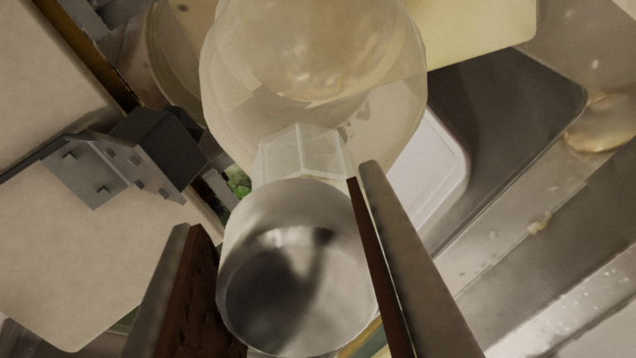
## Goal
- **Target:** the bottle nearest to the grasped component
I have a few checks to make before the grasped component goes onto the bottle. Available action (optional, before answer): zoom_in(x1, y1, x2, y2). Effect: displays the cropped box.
zoom_in(130, 98, 390, 358)
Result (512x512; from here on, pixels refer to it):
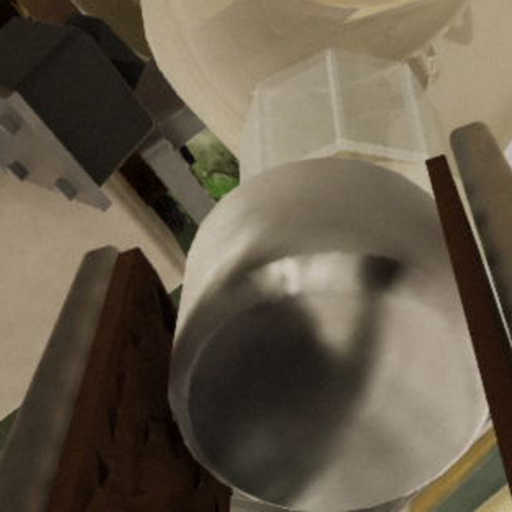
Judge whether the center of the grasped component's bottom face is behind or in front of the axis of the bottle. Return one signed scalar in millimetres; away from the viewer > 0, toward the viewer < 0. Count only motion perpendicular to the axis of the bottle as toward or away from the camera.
2.5
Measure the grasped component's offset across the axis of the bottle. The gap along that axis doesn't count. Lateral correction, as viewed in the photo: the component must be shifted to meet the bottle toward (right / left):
Right
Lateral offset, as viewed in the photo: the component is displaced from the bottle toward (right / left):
Left
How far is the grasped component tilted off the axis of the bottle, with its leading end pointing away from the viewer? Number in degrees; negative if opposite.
15
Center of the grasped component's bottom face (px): (326, 282)
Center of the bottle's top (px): (351, 225)
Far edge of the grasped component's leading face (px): (338, 391)
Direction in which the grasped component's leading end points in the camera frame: [-0.07, -0.45, 0.89]
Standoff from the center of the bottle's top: 5.6 mm
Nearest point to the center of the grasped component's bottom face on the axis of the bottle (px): (356, 262)
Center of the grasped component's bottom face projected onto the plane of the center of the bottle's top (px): (323, 244)
